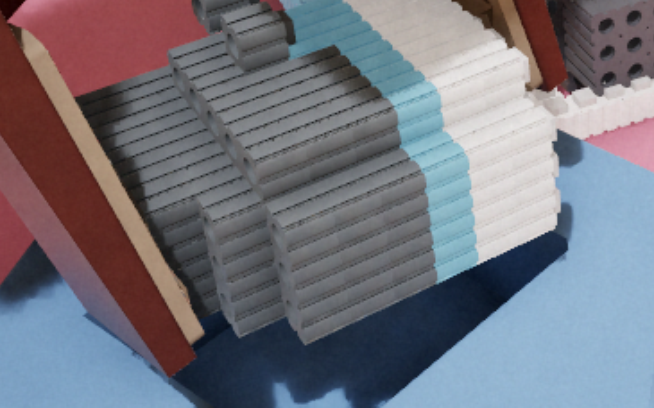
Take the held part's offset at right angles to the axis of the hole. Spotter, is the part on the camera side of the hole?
No
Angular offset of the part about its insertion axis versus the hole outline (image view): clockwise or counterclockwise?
clockwise
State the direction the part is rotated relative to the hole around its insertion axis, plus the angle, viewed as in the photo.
clockwise, 18°
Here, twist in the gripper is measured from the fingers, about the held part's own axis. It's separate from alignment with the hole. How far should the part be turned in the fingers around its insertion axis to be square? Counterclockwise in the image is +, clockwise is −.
11°
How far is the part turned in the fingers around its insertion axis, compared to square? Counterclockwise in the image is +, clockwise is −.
-11°
